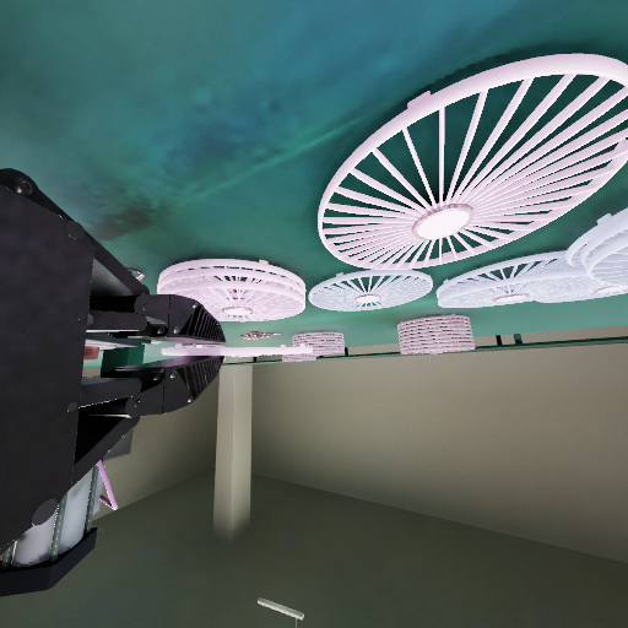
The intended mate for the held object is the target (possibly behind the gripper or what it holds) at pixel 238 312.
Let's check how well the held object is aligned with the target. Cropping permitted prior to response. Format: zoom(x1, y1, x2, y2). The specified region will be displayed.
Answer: zoom(120, 180, 340, 400)
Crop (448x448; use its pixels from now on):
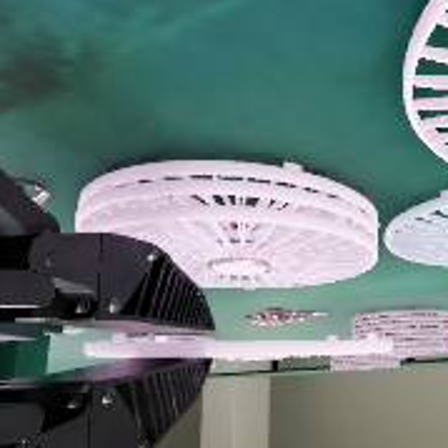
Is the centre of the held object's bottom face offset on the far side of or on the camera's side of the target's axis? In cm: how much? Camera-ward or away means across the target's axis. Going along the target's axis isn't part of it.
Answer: Can't tell exactly from this view: somewhere between 1.20 cm to the camera's side and 1.10 cm to the far side. A closer look or another angle would help.
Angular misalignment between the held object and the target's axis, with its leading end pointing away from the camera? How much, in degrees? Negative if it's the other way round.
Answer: -5
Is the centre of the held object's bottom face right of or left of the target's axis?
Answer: Right
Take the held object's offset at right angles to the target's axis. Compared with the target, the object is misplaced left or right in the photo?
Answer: Right
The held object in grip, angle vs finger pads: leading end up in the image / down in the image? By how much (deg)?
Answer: 89° up
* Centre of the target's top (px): (240,270)
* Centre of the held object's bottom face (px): (252,334)
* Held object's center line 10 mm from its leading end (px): (252,354)
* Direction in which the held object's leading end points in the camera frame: [-0.01, -0.99, 0.14]
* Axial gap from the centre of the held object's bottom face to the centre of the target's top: 3.32 cm
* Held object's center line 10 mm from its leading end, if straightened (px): (252,354)
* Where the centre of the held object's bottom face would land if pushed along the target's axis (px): (254,270)
